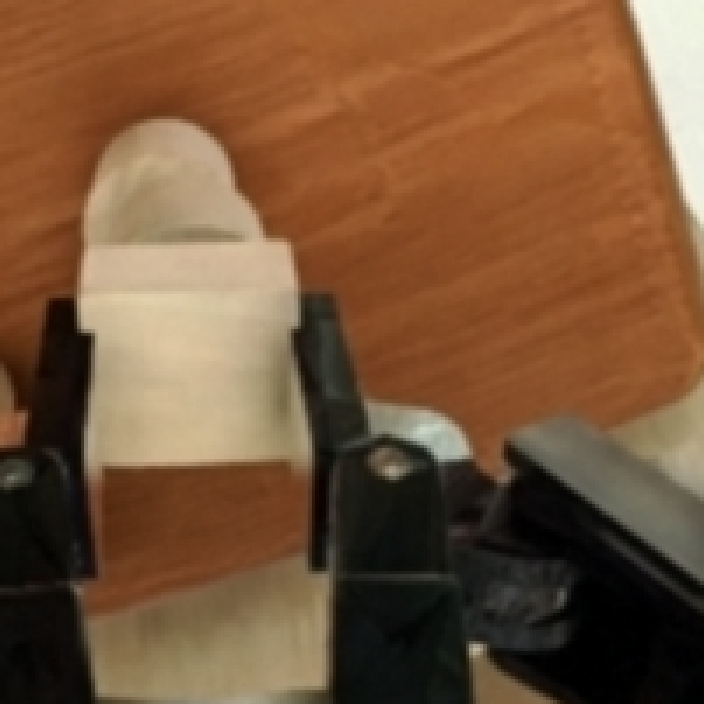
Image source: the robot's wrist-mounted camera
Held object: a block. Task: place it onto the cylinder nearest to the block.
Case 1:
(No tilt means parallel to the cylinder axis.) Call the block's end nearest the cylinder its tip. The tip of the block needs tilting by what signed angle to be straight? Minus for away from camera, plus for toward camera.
-9°
